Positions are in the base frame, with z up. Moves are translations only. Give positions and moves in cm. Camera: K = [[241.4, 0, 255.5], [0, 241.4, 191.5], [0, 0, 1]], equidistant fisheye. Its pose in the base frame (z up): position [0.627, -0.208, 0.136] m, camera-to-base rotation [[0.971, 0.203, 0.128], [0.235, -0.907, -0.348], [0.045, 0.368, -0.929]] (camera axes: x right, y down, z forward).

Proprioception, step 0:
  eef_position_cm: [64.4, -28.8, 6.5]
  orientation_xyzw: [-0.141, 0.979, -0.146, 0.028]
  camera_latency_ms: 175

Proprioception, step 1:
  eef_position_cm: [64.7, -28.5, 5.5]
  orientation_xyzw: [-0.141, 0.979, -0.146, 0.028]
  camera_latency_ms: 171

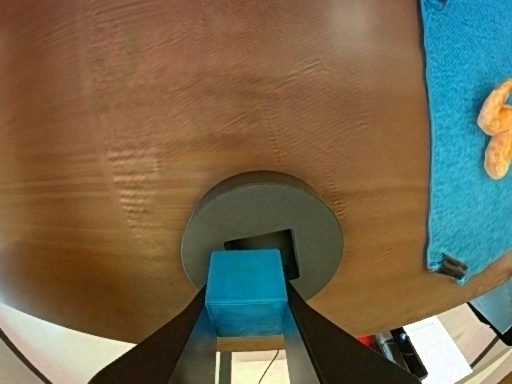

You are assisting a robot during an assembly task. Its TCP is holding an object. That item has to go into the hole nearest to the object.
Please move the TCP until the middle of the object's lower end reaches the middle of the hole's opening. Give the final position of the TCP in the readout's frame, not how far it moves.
[65.6, -28.5, 4.6]
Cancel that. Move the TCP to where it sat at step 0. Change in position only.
[-0.3, -0.3, 1.0]
